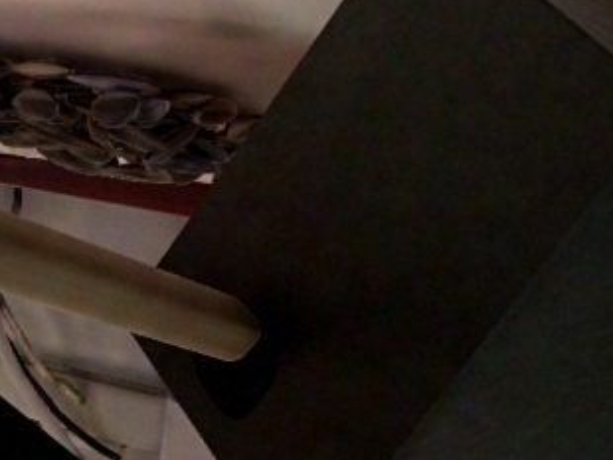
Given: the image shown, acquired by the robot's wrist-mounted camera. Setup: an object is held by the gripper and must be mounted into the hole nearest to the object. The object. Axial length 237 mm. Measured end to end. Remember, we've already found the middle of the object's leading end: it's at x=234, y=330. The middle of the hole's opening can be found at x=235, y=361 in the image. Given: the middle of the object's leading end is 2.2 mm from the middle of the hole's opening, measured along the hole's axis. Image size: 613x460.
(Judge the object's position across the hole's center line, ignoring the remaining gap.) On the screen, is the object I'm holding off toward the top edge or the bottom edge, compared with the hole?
top

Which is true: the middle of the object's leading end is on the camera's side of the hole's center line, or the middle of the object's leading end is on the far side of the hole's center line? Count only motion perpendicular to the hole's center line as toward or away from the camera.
Camera's side

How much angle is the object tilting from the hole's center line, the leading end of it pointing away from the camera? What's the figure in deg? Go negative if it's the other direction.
21

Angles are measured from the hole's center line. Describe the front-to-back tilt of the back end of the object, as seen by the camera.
Leaning toward the camera

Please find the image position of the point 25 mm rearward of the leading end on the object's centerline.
x=152, y=301

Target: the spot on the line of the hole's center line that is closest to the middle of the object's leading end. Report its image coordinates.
x=222, y=358

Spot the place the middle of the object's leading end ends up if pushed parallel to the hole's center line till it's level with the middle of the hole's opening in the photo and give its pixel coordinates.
x=247, y=333
